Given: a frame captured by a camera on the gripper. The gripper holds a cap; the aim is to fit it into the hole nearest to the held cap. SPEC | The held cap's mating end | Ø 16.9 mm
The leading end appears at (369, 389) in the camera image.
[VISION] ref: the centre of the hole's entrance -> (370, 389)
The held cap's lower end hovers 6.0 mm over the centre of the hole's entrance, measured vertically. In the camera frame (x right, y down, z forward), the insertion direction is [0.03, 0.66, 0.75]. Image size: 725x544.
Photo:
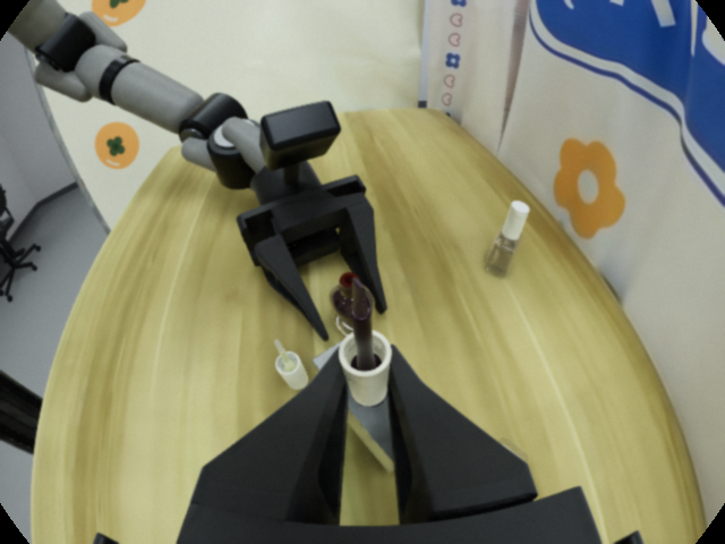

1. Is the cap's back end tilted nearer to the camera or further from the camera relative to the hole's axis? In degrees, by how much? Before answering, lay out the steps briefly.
Leading end at (369, 389)
50 mm back along its center line: (363, 338)
If it were straight, that would be at (366, 334)
The difference has a component of 3.8 px nearer to the camera
At about 2.96 px/mm, that's 3.8 / 2.96 = 1.3 mm
Its back end leans asin(1.3 / 50) = 1° that way, so its leading end points further from the camera
So: nearer, 1°

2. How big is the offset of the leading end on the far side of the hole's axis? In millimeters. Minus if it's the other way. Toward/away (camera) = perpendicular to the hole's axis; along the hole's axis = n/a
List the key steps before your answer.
Leading end at (369, 389), hole at (370, 389)
Gap along the axis ≈ 6.0 mm
Pushed straight in, it lands at (369, 393)
Its miss has a component of 3.8 px nearer to the camera
Scale that way ≈ 2.01 px/mm
Offset = 3.8 / 2.01 = 1.9 mm
So: -1.9
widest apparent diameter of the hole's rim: 38 px
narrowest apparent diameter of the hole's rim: 35 px
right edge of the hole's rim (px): (389, 388)
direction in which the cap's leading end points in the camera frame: [0.05, 0.64, 0.76]
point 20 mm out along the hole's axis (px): (369, 374)
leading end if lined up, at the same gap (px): (369, 385)
